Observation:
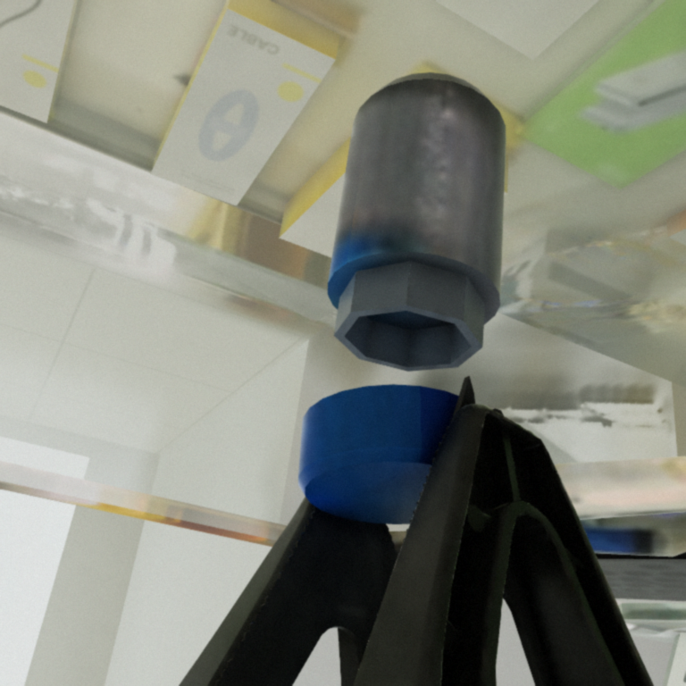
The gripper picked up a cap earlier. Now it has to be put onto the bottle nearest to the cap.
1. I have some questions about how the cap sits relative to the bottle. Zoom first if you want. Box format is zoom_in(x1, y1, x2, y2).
zoom_in(240, 290, 580, 630)
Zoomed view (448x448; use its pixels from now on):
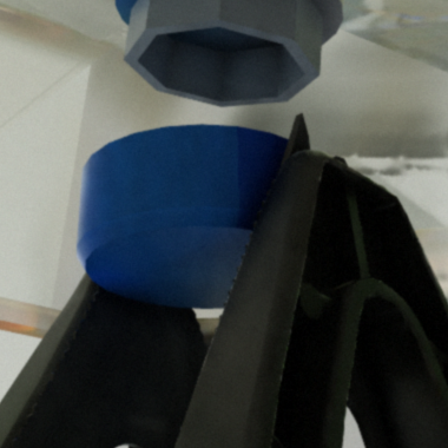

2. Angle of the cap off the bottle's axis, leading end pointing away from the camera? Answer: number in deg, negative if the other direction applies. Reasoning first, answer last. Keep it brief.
Leading end at (203, 182)
10 mm back along its center line: (203, 273)
If it were straight, that would be at (194, 275)
The difference has a component of 2.5 px closer to the camera
At about 2.37 px/mm, that's 2.5 / 2.37 = 1.1 mm
Its tail end leans asin(1.1 / 10) = 6° that way, so its leading end points farther from the camera
Answer: 6

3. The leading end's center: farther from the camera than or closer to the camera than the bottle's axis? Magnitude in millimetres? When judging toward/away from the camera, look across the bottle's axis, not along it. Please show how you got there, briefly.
Leading end at (203, 182), bottle at (219, 68)
Gap along the axis ≈ 11.2 mm
Pushed straight on, it lands at (213, 86)
Its miss has a component of 19.2 px farther from the camera
Scale that way ≈ 3.94 px/mm
Offset = 19.2 / 3.94 = 4.9 mm
Answer: Farther, 4.9 mm

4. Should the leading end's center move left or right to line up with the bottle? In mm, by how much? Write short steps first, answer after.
Leading end at (203, 182), bottle at (219, 68)
Gap along the axis ≈ 11.2 mm
Pushed straight on, it lands at (213, 86)
Its miss has a component of 4.8 px left
Scale that way ≈ 9.22 px/mm
Offset = 4.8 / 9.22 = 0.5 mm
Answer: Right, 0.5 mm

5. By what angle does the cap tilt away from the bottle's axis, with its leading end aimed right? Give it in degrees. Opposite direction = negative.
-5

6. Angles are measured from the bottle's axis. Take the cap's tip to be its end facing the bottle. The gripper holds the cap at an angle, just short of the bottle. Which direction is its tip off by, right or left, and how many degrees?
Left, 5 degrees

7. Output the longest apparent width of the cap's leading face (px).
246 px

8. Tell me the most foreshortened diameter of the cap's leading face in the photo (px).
105 px

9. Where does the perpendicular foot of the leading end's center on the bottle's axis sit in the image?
(210, 167)
